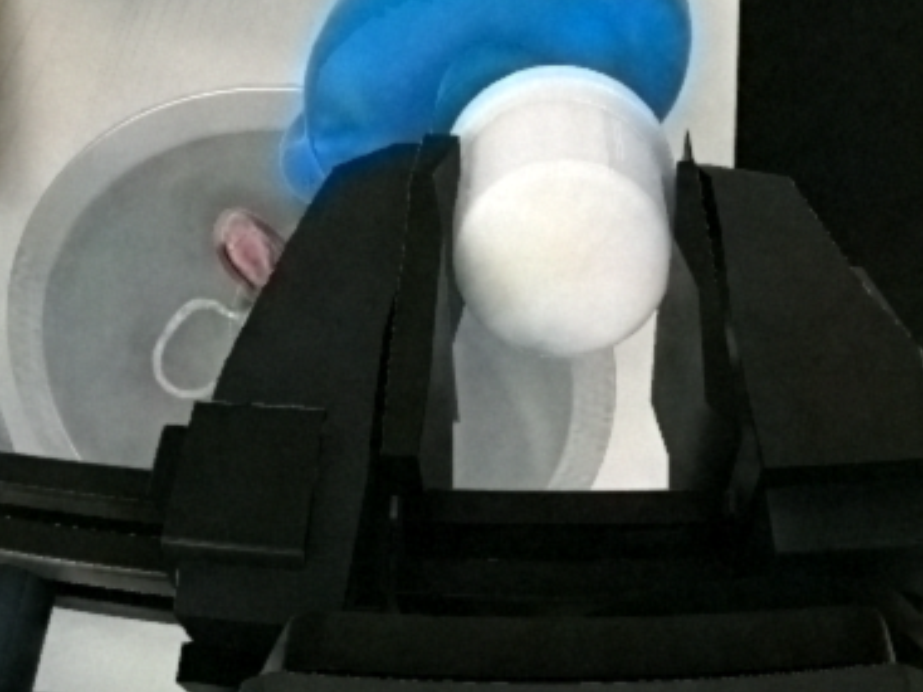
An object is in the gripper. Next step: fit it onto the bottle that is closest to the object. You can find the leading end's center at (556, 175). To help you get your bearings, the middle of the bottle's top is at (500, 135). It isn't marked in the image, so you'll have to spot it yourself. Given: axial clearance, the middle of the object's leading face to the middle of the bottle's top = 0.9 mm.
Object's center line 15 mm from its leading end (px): (560, 229)
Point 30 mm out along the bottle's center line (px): (500, 249)
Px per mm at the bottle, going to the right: 9.1
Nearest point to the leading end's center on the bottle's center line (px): (500, 137)
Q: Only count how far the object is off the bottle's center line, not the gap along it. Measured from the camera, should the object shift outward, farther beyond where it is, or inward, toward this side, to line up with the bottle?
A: Inward
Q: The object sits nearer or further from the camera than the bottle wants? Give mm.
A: Further, 4.8 mm.
